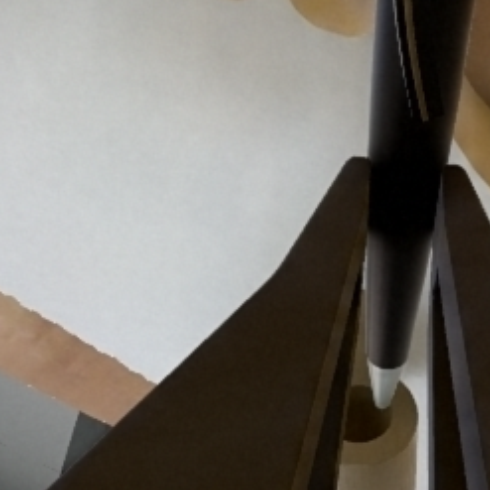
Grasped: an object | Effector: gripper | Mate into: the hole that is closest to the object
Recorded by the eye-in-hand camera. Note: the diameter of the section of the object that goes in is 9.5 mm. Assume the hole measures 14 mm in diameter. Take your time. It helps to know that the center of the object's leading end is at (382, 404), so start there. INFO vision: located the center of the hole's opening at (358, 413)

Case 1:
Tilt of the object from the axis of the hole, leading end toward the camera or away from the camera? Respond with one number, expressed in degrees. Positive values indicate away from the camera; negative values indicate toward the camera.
1
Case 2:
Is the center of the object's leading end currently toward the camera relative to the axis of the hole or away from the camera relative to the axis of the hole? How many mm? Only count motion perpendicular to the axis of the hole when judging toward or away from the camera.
2 mm away
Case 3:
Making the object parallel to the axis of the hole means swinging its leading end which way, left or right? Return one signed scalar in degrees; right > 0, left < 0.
3
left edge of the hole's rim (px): (324, 414)
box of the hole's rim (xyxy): [324, 385, 392, 442]
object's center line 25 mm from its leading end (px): (388, 337)
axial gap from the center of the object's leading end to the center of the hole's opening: 0 mm
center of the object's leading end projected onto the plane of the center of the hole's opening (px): (382, 405)
